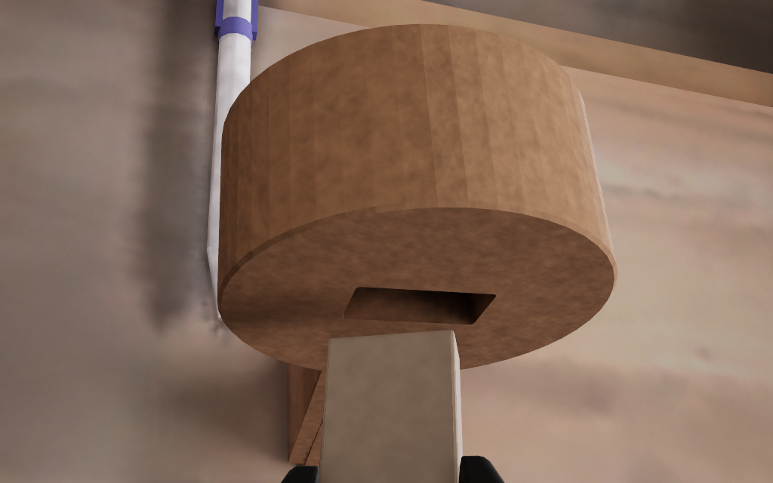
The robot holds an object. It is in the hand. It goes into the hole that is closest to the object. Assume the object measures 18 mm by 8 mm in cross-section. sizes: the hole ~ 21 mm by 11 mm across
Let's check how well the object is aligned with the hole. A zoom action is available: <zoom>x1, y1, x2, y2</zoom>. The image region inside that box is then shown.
<zoom>150, 83, 550, 483</zoom>
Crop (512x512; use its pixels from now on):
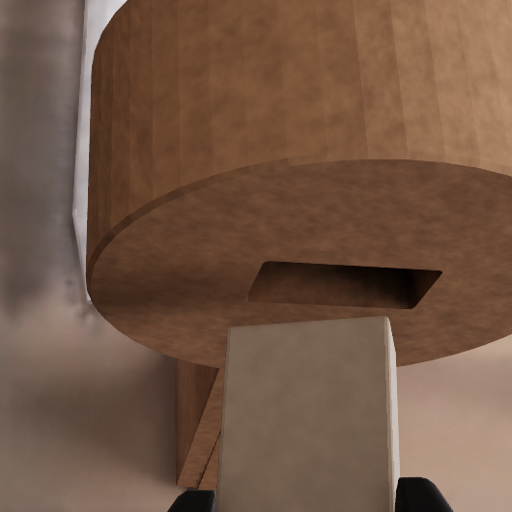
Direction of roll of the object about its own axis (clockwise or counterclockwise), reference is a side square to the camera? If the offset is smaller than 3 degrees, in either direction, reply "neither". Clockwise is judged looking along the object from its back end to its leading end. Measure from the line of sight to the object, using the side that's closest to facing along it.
Counterclockwise
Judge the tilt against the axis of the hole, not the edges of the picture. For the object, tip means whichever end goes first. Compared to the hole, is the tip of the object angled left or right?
Right.
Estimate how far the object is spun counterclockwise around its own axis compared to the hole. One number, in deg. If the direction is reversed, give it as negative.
23
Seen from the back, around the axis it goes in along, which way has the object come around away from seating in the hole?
Counterclockwise
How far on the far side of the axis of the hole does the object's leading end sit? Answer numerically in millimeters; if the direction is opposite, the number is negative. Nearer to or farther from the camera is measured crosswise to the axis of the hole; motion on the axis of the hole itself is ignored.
-0.5
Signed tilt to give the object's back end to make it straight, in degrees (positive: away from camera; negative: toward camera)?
+10°
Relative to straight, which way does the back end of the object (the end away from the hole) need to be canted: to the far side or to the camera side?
Far side
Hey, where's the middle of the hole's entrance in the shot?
(342, 286)
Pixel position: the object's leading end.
(312, 338)
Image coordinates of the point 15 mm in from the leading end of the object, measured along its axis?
(310, 461)
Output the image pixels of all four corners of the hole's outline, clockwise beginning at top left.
(264, 260), (444, 270), (412, 309), (243, 301)
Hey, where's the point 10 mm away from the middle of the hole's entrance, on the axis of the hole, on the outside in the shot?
(349, 368)
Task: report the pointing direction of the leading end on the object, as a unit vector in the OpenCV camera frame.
[0.02, -0.78, 0.62]
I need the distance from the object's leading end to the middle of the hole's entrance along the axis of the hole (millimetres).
6.4
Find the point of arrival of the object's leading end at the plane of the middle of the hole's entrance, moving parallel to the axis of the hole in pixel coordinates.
(308, 287)
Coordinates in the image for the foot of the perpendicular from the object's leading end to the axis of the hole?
(346, 337)
